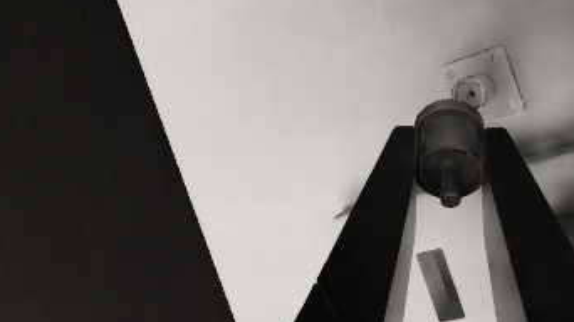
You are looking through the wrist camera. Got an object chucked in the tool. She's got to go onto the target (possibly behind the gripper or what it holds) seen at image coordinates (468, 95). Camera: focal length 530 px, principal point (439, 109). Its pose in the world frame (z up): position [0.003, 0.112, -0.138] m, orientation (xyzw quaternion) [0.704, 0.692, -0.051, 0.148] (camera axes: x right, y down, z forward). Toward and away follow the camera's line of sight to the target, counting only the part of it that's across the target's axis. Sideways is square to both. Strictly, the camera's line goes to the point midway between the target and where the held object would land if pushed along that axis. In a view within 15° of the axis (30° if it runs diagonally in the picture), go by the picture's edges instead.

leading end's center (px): (449, 126)
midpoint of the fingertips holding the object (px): (446, 141)
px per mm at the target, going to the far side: 4.3
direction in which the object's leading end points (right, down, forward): [0.00, -0.57, 0.82]

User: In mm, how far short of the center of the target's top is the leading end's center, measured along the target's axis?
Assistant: Unclear from nearly end-on: about 0 to 13 mm. A side view would help.
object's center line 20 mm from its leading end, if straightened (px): (419, 146)
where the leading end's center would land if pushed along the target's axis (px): (461, 118)

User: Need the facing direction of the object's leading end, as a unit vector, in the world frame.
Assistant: [-0.46, -0.23, -0.86]

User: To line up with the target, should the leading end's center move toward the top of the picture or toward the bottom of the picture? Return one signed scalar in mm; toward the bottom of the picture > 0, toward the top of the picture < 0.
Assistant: -3.8

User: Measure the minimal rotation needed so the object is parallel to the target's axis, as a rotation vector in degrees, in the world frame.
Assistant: [14, -28, 0]

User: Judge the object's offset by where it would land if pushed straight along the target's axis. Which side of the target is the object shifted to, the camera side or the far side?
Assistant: The far side, 4.3 mm.

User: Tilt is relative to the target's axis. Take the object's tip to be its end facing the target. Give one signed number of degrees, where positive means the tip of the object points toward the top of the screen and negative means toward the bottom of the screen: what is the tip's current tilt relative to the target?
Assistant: 31

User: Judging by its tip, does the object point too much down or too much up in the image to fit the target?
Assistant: up

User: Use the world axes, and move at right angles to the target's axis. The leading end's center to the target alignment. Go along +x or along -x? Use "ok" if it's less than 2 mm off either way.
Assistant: -x
